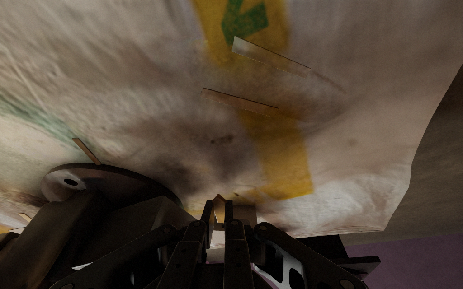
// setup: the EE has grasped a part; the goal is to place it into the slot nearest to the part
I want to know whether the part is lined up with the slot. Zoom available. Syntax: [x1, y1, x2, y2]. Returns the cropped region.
[180, 180, 280, 280]
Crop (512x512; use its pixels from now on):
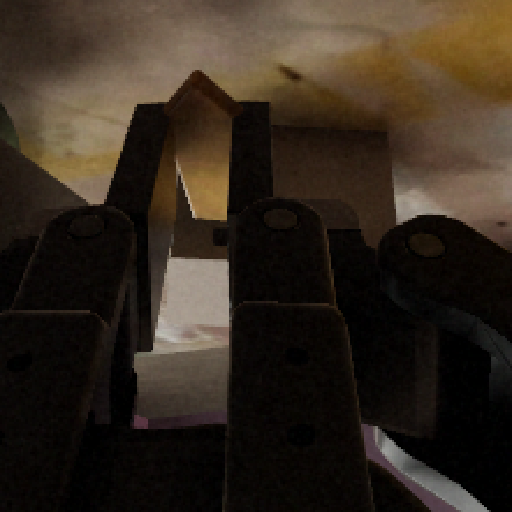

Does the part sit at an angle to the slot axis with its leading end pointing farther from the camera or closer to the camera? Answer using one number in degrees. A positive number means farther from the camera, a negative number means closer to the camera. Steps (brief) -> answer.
Leading end at [222, 214]
50 mm back along its center line: [206, 132]
If it were straight, that would be at [240, 103]
The difference has a component of 34.0 px closer to the camera
At about 4.93 px/mm, that's 34.0 / 4.93 = 6.9 mm
Its back end leans asin(6.9 / 50) = 8° that way, so its leading end points farther from the camera
Answer: 8

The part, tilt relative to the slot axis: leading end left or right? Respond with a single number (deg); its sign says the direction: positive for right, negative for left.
6

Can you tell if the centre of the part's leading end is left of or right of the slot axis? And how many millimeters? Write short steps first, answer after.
Leading end at [222, 214], slot at [242, 237]
Gap along the axis ≈ 13.4 mm
Pushed straight in, it lands at [218, 238]
Its miss has a component of 23.8 px left
Scale that way ≈ 4.14 px/mm
Offset = 23.8 / 4.14 = 5.7 mm
Answer: 5.7 mm left

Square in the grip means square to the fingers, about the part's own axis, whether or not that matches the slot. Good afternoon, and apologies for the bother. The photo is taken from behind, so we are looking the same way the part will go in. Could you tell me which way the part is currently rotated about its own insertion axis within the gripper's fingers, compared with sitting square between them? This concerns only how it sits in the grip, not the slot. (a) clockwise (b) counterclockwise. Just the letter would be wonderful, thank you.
a

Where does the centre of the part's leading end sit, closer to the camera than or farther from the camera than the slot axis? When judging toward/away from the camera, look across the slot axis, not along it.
closer

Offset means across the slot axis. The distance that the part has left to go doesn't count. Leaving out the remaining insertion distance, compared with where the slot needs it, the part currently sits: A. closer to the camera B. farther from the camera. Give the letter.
A

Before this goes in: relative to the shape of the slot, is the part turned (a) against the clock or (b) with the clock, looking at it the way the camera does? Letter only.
b

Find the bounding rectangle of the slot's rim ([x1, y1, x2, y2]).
[211, 227, 273, 248]

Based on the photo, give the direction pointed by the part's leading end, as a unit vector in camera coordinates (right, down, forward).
[0.02, 0.65, 0.76]

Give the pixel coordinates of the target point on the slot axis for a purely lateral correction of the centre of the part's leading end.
[247, 214]
